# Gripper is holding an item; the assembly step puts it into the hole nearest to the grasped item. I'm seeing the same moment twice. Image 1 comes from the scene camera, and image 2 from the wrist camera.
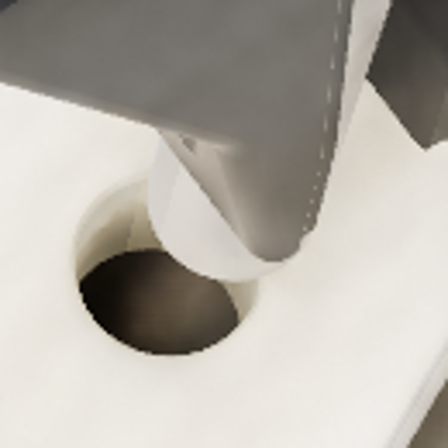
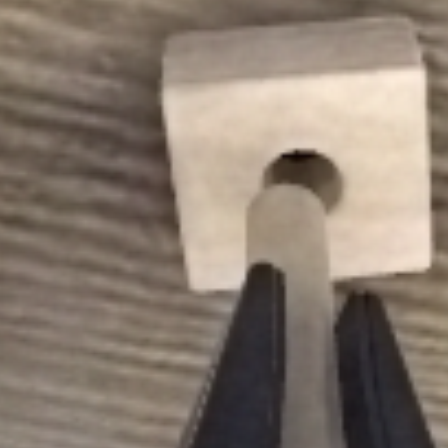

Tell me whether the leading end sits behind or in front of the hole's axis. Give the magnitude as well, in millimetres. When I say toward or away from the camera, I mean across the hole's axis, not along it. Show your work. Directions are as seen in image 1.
Image 1: leading end at (232, 201), hole at (169, 261)
Image 2: leading end at (285, 214), hole at (302, 188)
Let g be the gap along the axis, d the offset away from image 1's camera, and s the offset to the right in image 1
s ≈ 2.4 mm
In image 1 it looks 3.8 mm out along the axis: 0.27 g + 0.96 d - 0.01 s = 3.8
In image 2 it looks 2.8 mm out along the axis: 0.52 g + 0.22 d - 0.82 s = 2.8
Solving: g = 8.5 mm, d = 1.6 mm
So: 1.6 mm behind
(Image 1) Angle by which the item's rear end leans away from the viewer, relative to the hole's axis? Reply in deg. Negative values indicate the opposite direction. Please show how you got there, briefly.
If it were straight, the item would be seen about 16° from end-on
It's seen about 17° from end-on
Its rear end leans 17 - 16 = 1° away from the viewer, so its leading end points toward the viewer
So: 1
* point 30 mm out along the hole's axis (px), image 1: (208, 97)
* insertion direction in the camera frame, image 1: [-0.07, 0.28, 0.96]
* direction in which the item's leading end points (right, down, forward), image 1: [-0.07, 0.30, 0.95]
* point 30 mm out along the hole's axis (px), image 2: (316, 346)
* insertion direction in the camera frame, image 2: [-0.07, -0.54, 0.84]
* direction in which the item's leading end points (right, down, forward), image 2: [-0.05, -0.54, 0.84]
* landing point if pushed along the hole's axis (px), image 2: (283, 176)
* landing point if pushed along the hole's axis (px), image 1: (221, 246)
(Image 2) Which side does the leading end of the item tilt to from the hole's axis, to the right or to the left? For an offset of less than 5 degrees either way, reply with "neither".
neither
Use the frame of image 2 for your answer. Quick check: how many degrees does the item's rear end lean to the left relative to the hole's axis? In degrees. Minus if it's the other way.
1
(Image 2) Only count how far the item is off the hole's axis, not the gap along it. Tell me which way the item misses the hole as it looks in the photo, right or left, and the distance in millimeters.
Left, 2.1 millimeters
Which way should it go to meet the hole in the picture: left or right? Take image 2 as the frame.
Right
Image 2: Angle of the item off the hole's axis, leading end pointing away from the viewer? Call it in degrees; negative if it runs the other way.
0
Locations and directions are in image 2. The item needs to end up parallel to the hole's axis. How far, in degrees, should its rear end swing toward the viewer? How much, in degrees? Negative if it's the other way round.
0
